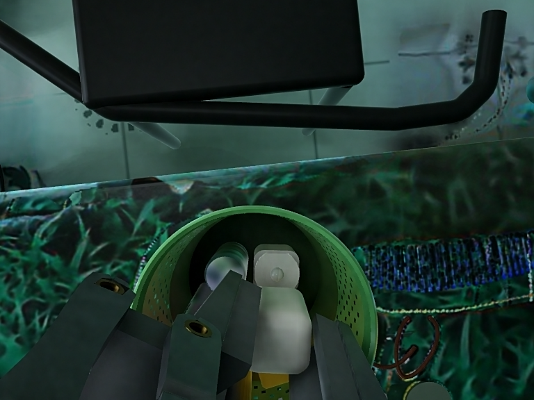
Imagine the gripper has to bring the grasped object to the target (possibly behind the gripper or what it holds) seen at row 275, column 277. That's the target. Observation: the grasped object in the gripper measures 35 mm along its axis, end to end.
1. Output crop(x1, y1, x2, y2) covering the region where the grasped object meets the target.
crop(220, 250, 320, 350)
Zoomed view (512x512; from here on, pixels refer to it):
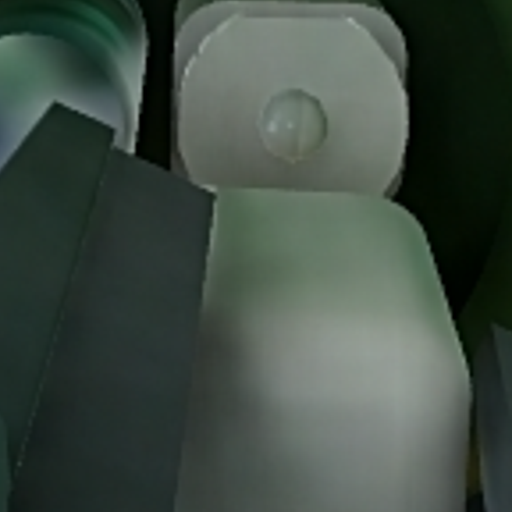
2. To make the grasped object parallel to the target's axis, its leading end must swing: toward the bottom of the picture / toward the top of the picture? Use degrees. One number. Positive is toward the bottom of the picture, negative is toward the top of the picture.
+2
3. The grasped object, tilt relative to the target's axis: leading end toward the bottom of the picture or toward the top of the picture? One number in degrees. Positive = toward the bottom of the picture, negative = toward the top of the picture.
-2
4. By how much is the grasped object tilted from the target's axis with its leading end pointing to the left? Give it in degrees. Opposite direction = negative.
-1
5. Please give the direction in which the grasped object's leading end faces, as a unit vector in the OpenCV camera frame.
[0.00, -0.04, 1.00]
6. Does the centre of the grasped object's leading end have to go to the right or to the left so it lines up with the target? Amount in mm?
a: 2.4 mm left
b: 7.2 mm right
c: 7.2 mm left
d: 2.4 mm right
d
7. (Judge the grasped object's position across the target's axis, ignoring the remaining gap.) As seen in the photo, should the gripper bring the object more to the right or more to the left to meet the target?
It should bring it more to the right.
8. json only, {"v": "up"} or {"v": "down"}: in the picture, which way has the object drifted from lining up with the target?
{"v": "down"}
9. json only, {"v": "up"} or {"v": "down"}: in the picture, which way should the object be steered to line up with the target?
{"v": "up"}
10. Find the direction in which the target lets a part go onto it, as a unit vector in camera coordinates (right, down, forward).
[-0.02, -0.01, 1.00]
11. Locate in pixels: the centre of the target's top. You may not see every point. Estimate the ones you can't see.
(295, 131)
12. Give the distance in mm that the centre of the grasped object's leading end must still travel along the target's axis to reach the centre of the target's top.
Can't tell exactly when looking along the axis: roughly 21 to 43 mm. A look from the side would help.
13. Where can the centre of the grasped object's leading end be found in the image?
(281, 323)
